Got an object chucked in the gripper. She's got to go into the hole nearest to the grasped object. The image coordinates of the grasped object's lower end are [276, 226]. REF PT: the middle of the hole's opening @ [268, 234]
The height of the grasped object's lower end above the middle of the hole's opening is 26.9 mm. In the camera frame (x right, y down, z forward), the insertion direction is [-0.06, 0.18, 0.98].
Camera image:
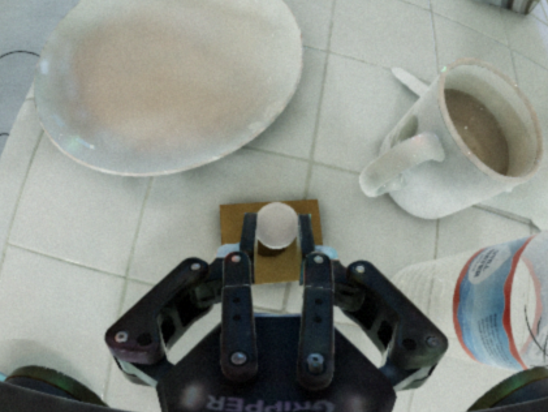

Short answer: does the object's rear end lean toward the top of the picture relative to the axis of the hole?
No
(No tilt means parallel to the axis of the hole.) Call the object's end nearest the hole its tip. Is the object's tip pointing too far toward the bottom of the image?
No
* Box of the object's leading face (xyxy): [254, 205, 298, 248]
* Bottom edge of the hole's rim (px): [268, 257]
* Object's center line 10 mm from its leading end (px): [276, 225]
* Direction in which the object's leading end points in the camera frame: [0.02, 0.08, 1.00]
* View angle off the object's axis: 6°
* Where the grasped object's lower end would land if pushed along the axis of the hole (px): [271, 234]
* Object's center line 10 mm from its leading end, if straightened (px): [278, 223]
